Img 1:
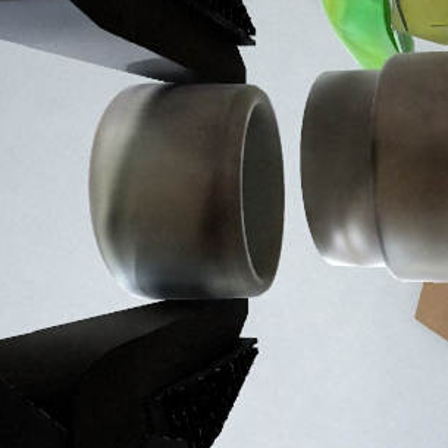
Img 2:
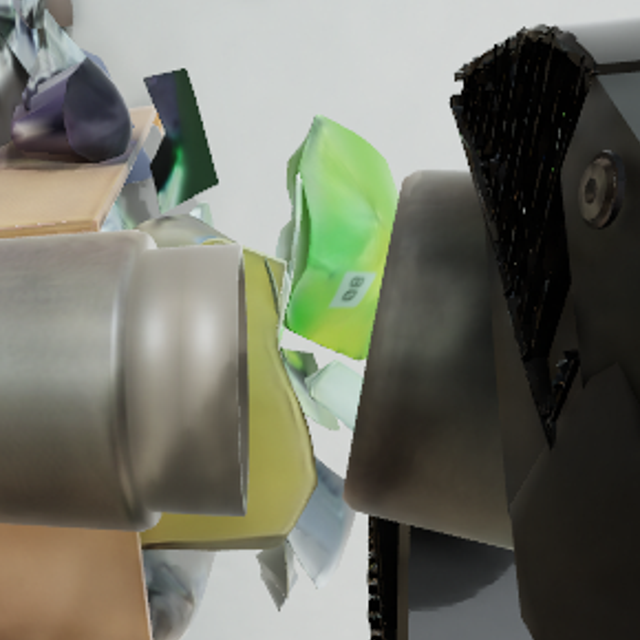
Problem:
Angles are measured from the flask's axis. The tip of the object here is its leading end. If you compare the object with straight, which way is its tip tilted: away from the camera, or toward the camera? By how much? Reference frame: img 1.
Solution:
Away from the camera, 13 degrees
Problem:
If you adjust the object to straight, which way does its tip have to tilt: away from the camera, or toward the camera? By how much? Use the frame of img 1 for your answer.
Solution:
Toward the camera, 13 degrees
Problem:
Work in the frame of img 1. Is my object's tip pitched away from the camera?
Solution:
Yes.
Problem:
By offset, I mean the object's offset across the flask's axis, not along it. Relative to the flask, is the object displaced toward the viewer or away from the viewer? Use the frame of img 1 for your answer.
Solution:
Away from the viewer
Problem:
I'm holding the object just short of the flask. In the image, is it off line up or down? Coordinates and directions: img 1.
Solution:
down
